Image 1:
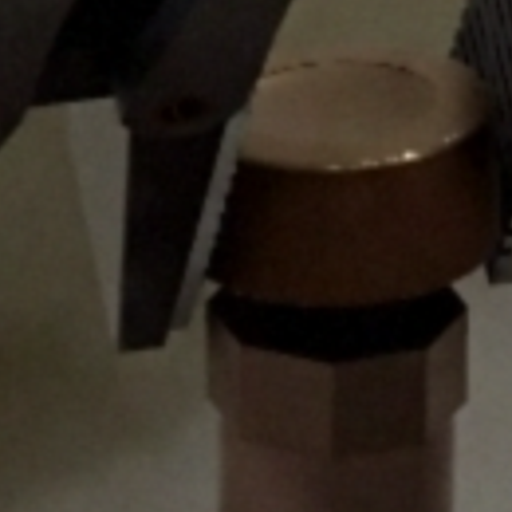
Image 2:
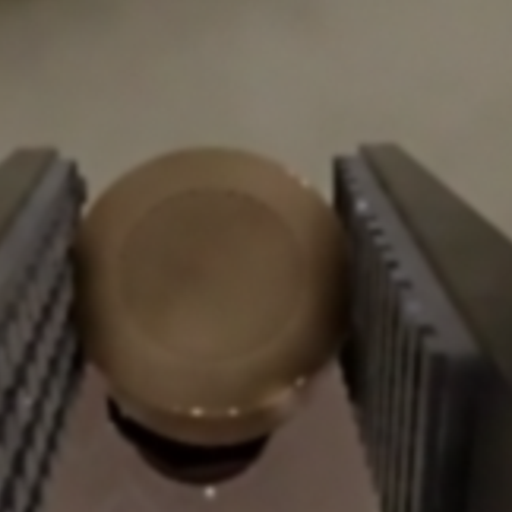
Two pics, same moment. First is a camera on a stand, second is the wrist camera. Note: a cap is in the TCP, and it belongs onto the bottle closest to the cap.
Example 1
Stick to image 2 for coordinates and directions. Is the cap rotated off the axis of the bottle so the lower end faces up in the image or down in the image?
Down
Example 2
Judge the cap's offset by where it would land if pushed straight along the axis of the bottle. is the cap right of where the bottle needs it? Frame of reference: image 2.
yes
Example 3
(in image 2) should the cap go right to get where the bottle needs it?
no
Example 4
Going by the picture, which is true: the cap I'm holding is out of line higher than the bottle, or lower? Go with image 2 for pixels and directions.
higher
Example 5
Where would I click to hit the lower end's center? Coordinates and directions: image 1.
(343, 245)
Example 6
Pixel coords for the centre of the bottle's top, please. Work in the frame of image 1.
(336, 303)
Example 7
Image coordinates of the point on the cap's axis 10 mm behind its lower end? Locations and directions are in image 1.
(338, 145)
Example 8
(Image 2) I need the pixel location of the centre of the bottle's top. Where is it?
(200, 369)
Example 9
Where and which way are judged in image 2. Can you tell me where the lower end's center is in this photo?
(215, 321)
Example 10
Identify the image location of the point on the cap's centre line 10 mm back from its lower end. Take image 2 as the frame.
(213, 289)
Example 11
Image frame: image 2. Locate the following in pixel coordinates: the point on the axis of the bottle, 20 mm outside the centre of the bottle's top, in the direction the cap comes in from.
(199, 325)
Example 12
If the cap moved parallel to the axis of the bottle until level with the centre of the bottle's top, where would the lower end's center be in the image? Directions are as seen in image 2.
(215, 328)
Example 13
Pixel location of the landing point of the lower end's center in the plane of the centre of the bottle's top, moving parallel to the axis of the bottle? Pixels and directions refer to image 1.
(342, 278)
